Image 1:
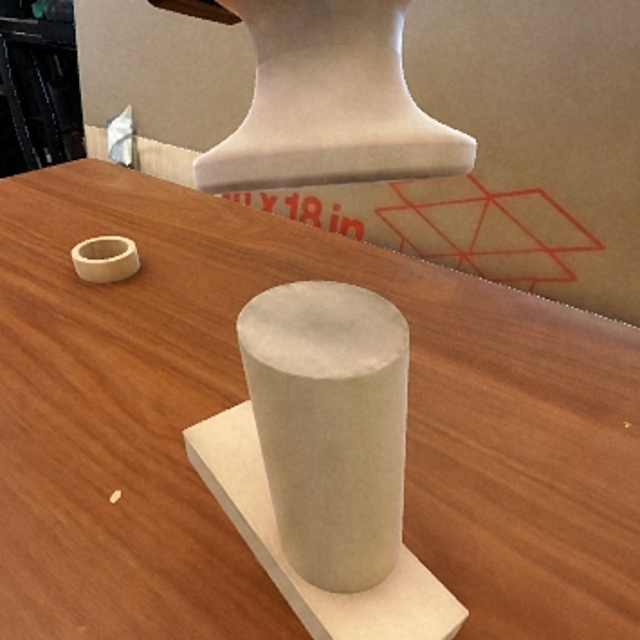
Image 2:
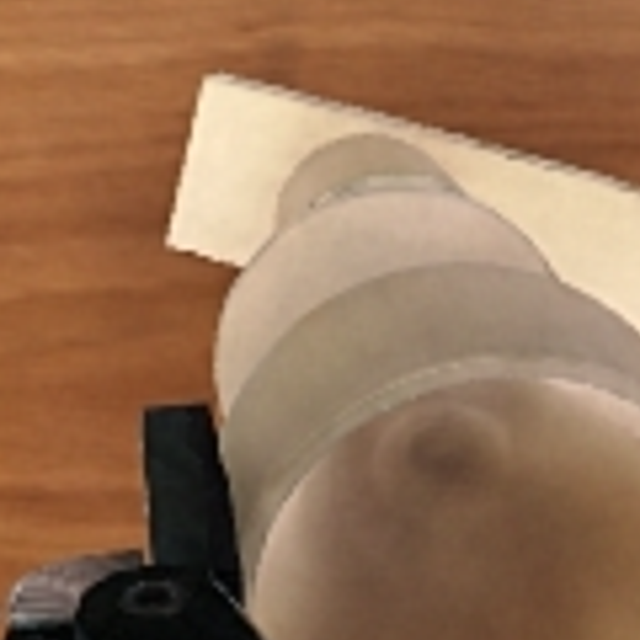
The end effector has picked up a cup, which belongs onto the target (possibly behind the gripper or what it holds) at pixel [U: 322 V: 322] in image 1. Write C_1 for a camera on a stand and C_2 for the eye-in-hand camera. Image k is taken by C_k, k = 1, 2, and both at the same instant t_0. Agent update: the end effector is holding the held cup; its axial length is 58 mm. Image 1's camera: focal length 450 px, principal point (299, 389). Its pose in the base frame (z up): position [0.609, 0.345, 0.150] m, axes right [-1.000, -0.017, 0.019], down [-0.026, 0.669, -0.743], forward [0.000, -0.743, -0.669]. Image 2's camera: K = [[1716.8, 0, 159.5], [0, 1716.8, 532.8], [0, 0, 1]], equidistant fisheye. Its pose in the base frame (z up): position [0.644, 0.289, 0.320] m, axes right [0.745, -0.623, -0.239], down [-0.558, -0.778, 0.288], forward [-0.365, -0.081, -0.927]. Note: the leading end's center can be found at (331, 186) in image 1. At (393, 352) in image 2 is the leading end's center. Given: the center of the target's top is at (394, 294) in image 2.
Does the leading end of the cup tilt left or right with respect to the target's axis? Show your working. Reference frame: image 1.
Leading end at (331, 186)
20 mm back along its center line: (326, 25)
If it were straight, that would be at (342, 18)
The difference has a component of 16.3 px left
At about 7.65 px/mm, that's 16.3 / 7.65 = 2.1 mm
Its back end leans asin(2.1 / 20) = 6° that way, so its leading end points right
So: right
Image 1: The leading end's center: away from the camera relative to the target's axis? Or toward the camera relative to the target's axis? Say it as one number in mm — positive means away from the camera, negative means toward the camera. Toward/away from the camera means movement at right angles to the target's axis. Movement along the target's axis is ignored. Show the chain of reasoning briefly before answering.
Leading end at (331, 186), target at (322, 322)
Gap along the axis ≈ 22.4 mm
Pushed straight on, it lands at (323, 310)
Its miss has a component of 11.7 px away from the camera
Scale that way ≈ 2.96 px/mm
Offset = 11.7 / 2.96 = 4.0 mm
So: 4.0
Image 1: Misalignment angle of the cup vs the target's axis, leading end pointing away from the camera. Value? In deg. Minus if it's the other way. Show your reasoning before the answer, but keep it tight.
If it were straight, the cup would be seen about 72° from end-on
It's seen about 90° from end-on
Its back end leans 90 - 72 = 18° away from the camera, so its leading end points toward the camera
So: -18
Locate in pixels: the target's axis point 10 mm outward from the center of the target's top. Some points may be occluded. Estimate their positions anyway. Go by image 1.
(325, 271)
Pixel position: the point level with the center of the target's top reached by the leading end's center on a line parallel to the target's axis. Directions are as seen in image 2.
(412, 319)
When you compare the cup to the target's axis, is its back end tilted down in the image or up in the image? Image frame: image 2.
down
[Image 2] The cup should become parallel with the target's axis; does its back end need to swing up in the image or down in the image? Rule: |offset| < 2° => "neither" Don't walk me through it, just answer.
up
